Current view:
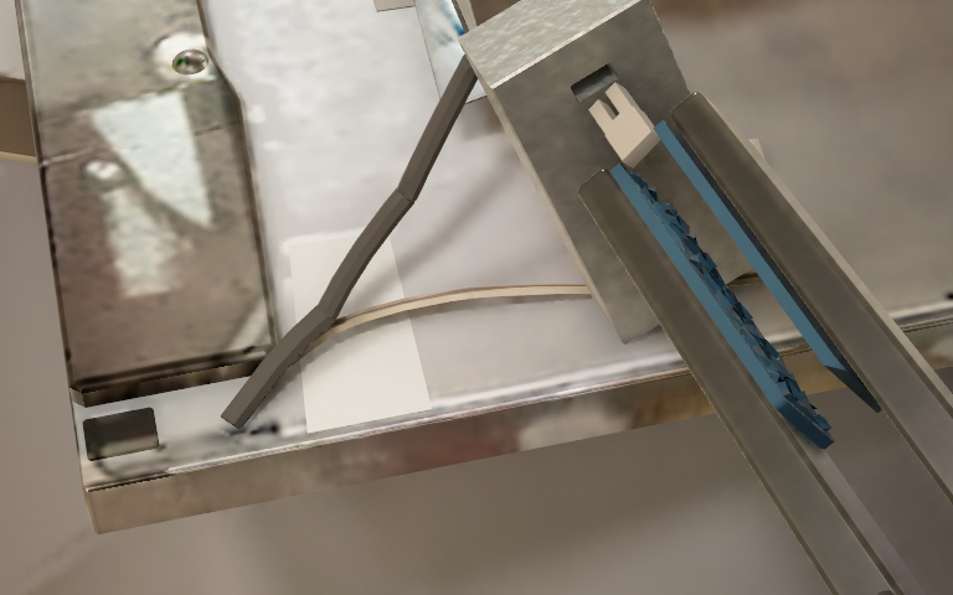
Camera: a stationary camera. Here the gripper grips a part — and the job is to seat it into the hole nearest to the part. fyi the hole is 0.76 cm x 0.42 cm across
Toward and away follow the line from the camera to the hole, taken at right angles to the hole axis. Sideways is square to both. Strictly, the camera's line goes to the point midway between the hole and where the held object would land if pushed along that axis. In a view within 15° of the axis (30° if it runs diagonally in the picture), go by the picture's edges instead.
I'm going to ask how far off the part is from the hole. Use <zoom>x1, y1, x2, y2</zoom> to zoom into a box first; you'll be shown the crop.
<zoom>530, 40, 690, 200</zoom>
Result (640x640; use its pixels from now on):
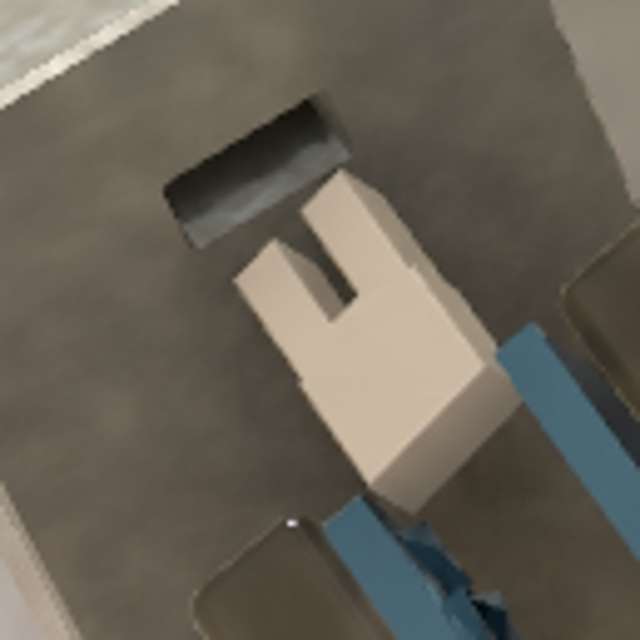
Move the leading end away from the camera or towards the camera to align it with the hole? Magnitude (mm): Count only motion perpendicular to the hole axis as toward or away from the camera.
towards, 2.6 mm
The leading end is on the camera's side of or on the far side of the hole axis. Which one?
far side
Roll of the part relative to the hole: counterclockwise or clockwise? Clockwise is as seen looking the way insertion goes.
counterclockwise
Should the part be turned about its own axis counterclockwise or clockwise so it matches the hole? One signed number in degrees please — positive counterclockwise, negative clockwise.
-22
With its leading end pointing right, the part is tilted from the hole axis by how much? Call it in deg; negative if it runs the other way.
0
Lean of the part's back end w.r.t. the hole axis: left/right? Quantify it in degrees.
0°
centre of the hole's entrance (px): (259, 170)
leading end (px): (307, 238)
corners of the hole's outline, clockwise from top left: (159, 186), (326, 86), (357, 153), (191, 253)
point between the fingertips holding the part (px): (541, 513)
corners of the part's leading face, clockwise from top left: (337, 165), (386, 198), (278, 311), (228, 279)
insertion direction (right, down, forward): [-0.40, -0.64, 0.65]
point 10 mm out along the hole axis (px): (370, 324)
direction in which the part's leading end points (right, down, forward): [-0.38, -0.64, 0.67]
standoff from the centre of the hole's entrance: 2.1 mm
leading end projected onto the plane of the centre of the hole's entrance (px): (284, 207)
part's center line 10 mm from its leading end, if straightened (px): (419, 394)
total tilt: 1°
